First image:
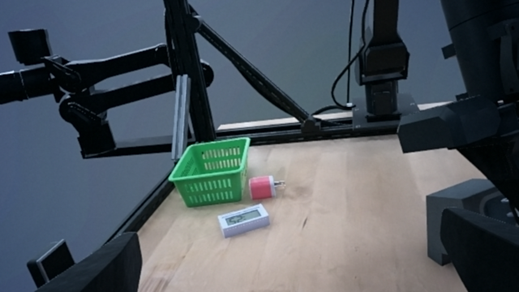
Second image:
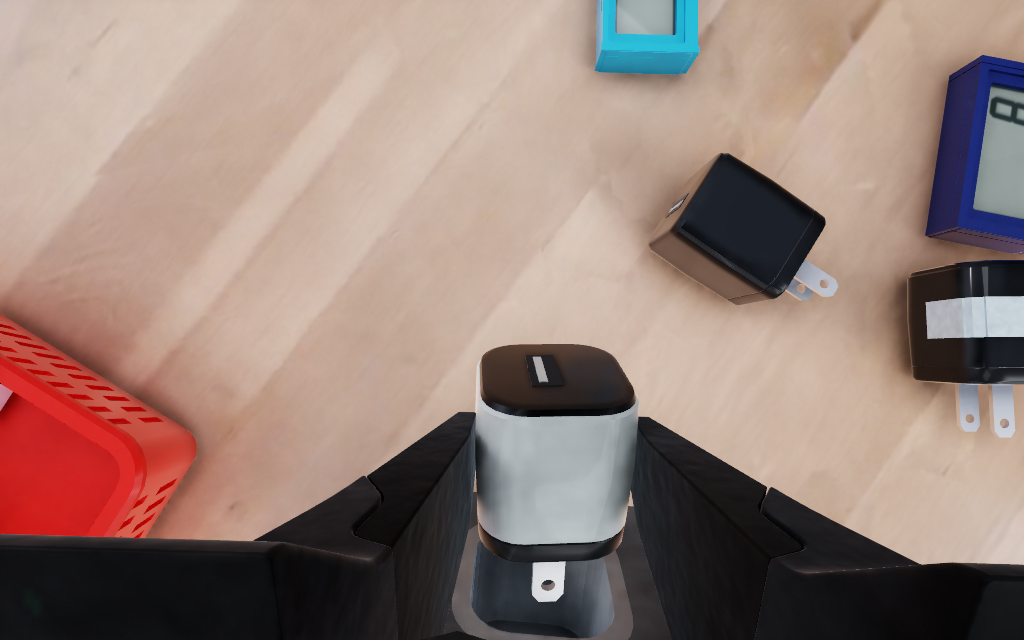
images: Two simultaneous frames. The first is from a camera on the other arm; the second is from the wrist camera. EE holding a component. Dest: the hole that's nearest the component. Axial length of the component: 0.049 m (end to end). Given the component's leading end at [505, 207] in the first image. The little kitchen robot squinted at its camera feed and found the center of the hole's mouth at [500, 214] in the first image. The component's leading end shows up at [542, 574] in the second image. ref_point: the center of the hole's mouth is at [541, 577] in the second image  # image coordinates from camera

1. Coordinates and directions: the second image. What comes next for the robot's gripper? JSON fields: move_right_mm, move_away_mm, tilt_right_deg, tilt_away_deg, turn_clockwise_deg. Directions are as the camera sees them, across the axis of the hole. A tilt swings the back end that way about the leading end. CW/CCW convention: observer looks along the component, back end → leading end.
{"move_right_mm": -0.3, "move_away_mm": 7.4, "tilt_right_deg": 3, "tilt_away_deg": 5, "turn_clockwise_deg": 0}

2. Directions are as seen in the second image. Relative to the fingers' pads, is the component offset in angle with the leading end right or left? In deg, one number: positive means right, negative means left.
-0.4

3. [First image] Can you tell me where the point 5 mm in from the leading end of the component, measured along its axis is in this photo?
[510, 207]

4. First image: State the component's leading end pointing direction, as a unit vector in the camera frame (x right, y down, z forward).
[-0.31, 0.14, 0.94]

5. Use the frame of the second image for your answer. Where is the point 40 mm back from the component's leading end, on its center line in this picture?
[551, 412]

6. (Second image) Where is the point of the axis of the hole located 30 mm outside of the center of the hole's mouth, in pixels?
[555, 464]

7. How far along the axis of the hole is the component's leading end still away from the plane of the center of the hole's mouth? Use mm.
7.1 mm

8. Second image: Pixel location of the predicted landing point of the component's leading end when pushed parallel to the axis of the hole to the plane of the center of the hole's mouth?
[539, 601]

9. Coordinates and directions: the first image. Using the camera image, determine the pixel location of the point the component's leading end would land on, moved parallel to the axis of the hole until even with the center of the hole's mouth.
[498, 206]

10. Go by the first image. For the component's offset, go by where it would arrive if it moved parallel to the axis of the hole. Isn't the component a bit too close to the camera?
Yes

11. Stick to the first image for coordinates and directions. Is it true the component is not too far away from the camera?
Yes

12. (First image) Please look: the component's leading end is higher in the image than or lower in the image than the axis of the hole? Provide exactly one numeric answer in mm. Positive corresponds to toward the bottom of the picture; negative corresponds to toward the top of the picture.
-7.0

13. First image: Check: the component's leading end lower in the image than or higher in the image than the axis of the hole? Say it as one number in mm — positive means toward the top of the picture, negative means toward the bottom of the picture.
7.0
